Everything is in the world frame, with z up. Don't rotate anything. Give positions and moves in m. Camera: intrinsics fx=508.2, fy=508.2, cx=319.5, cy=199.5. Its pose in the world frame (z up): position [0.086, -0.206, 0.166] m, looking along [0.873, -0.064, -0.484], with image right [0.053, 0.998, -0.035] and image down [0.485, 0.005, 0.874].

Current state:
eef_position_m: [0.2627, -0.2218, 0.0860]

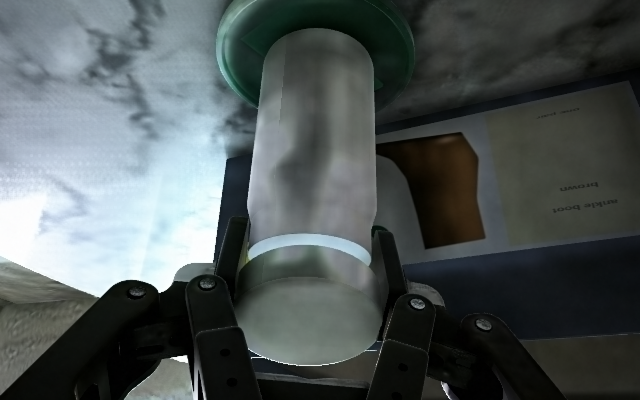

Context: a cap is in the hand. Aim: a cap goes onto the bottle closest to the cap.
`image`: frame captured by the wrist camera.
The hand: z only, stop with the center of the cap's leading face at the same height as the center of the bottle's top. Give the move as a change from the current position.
[0.0000, 0.0000, -0.0124]
